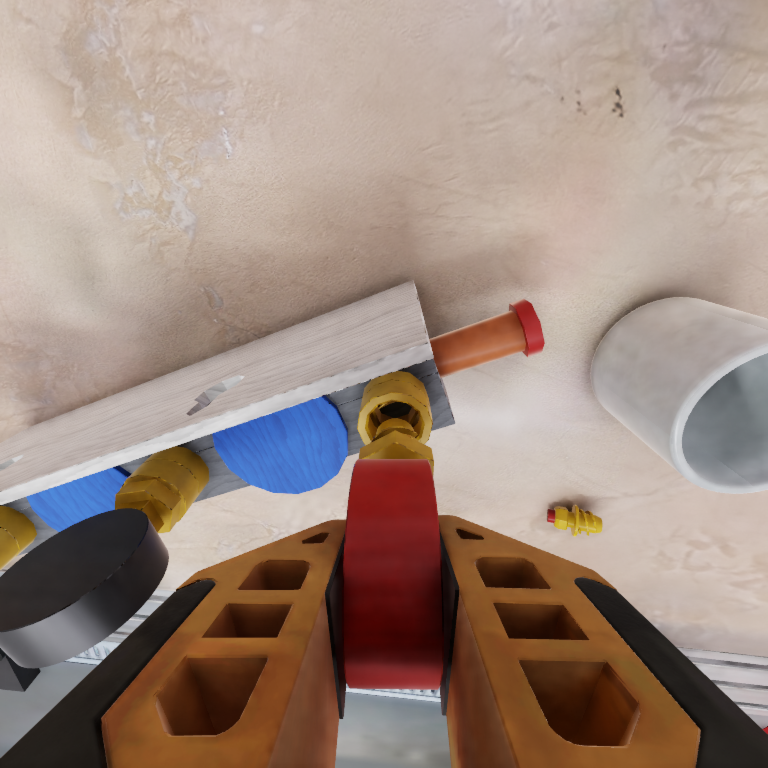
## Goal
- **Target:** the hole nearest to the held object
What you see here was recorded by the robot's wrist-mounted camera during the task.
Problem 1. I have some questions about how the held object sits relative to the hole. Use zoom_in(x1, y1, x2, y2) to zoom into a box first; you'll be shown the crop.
zoom_in(300, 370, 460, 530)
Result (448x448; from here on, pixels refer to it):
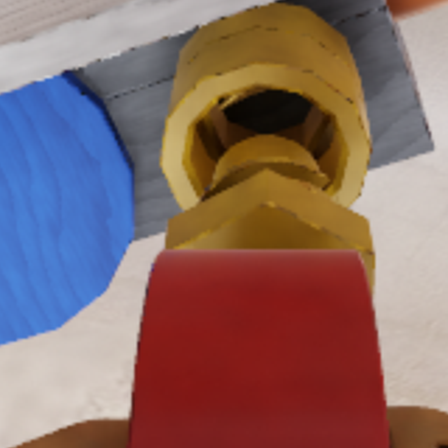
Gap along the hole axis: 0.2 mm
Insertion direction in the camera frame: [0.04, -0.41, 0.91]
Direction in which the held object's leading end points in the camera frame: [0.02, -0.39, 0.92]
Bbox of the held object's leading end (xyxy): [215, 130, 318, 219]

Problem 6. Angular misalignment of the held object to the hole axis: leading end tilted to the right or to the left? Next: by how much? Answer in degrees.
0.9° left

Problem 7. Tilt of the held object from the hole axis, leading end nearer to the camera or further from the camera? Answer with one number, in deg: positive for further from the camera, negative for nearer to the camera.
1.4

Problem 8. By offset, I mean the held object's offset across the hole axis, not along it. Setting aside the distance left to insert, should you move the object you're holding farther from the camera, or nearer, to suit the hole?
Nearer
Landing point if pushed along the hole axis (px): [267, 174]
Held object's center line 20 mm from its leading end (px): [268, 259]
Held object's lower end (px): [266, 175]
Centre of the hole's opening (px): [265, 157]
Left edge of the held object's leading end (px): [215, 174]
